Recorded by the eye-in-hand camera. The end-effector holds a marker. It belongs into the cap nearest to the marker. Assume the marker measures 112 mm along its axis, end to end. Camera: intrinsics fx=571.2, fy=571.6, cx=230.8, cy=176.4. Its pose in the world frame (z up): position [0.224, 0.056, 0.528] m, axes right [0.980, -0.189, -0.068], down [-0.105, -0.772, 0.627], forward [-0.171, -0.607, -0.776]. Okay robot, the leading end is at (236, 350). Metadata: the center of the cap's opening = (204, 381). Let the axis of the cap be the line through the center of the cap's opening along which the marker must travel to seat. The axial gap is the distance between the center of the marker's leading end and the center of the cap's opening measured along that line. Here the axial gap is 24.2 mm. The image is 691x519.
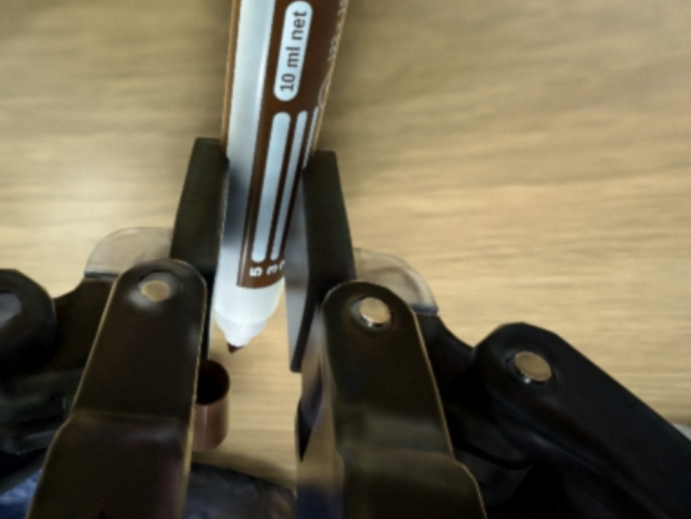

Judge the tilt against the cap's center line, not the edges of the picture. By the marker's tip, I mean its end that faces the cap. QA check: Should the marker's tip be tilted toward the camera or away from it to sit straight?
The tip should be tilted 2° away from the camera.
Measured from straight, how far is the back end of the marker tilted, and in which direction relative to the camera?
2°, away from the camera
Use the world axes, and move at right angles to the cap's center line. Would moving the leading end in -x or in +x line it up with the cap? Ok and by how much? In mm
7.3 mm -x
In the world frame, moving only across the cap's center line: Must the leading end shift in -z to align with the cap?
yes
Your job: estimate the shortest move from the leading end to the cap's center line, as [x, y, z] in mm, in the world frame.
[-7.3, 2.1, -5.0]
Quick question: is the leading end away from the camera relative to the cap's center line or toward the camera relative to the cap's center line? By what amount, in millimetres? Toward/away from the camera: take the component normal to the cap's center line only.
4.8 mm toward
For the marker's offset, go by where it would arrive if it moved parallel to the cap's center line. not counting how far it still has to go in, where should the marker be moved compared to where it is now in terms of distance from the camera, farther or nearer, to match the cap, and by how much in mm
farther, 4.8 mm
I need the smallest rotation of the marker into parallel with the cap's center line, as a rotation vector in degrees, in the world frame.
[2, -1, 0]
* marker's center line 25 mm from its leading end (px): (247, 283)
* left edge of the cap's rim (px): (179, 377)
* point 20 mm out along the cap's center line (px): (208, 339)
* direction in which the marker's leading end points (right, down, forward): [-0.09, 0.79, 0.60]
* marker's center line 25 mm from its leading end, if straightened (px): (247, 285)
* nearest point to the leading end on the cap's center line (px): (209, 330)
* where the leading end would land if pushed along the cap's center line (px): (228, 400)
